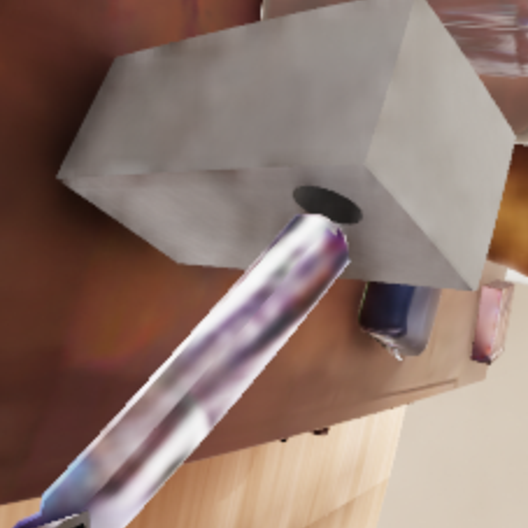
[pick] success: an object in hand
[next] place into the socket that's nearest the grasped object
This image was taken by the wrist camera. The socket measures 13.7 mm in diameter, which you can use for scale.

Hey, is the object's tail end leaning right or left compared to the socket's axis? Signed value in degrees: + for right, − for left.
-18
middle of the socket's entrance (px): (327,205)
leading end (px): (328,229)
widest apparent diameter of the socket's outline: 75 px
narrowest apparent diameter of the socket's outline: 30 px
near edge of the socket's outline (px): (332,190)
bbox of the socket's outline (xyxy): [292, 185, 362, 224]
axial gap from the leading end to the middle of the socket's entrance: 4 mm
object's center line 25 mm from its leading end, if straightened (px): (281,357)
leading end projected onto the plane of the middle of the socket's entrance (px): (336,209)
